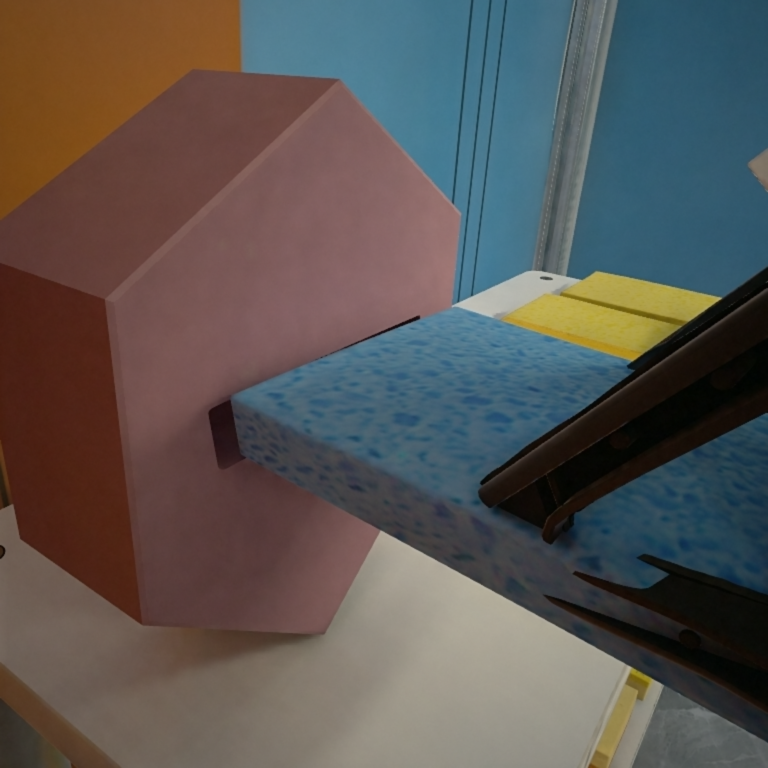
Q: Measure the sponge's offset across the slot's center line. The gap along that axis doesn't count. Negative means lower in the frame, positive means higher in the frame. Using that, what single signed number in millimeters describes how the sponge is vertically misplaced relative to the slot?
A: +4.7 mm
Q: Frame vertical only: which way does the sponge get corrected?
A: Toward the bottom
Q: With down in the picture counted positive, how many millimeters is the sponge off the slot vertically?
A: -4.7 mm
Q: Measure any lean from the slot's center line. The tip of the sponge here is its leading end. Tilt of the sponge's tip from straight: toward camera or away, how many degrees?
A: Away, 2°
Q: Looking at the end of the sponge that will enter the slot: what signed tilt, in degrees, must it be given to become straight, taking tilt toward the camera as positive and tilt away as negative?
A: 2°
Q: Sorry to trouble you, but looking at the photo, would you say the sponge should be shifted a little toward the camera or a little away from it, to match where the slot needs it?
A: away
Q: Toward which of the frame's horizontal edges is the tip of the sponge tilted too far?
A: Toward the top edge
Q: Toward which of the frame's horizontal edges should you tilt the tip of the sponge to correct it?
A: Toward the bottom edge
